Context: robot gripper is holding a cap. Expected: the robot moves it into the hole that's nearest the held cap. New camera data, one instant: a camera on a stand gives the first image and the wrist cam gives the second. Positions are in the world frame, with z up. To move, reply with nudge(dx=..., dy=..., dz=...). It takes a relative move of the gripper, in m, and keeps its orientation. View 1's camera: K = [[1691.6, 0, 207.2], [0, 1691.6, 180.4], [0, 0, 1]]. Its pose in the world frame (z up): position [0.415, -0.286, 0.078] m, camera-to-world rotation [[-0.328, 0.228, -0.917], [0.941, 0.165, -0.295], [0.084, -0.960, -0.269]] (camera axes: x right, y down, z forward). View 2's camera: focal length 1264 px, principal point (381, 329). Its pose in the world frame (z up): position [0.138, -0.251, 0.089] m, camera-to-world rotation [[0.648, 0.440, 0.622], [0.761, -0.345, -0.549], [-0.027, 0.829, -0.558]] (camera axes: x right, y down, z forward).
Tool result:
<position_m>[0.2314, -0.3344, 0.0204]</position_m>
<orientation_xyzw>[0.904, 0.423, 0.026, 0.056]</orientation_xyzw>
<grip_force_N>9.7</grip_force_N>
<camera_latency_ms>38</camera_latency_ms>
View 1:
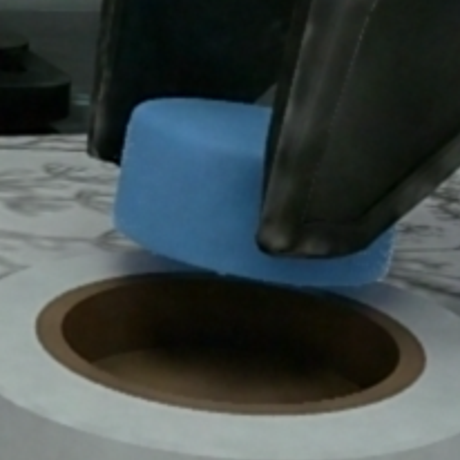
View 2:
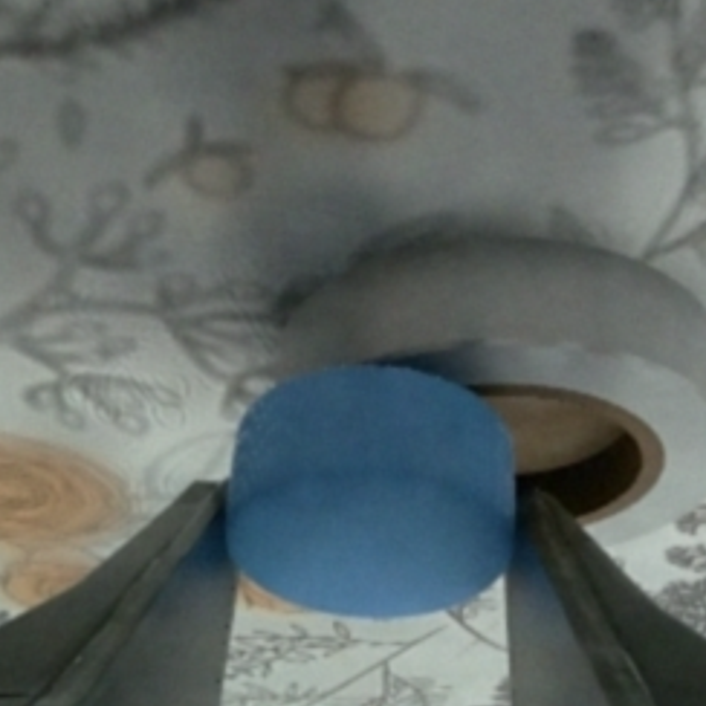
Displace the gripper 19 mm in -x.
nudge(dx=-0.0190, dy=0.0000, dz=0.0000)
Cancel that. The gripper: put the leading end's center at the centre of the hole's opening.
nudge(dx=0.0190, dy=0.0044, dz=-0.0041)
